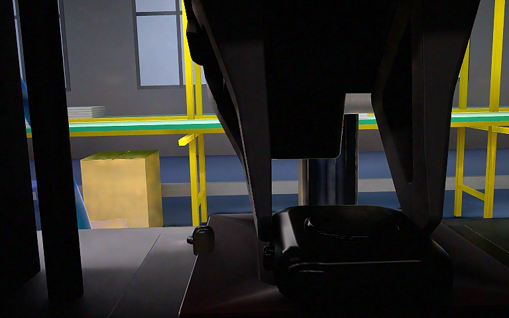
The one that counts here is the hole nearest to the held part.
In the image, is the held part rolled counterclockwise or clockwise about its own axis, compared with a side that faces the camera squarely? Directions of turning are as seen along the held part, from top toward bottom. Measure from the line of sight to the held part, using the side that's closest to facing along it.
Counterclockwise
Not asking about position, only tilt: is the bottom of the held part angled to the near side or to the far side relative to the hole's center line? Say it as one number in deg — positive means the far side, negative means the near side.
1
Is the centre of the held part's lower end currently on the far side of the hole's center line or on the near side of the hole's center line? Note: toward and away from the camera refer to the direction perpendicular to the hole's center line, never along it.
Near side
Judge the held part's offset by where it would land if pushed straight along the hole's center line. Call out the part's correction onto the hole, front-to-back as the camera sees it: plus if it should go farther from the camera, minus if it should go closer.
+16.6 mm
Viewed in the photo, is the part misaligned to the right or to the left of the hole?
Right
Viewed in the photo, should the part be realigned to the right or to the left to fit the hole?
Left
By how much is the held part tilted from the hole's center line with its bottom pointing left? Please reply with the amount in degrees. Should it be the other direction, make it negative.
1
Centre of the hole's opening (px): (335,246)
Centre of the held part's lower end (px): (348,264)
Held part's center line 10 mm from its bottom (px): (349,226)
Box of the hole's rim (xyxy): [252, 218, 459, 287]
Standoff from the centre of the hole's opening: 1.2 mm
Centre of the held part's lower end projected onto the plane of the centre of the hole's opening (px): (348,269)
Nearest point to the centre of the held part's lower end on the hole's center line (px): (335,242)
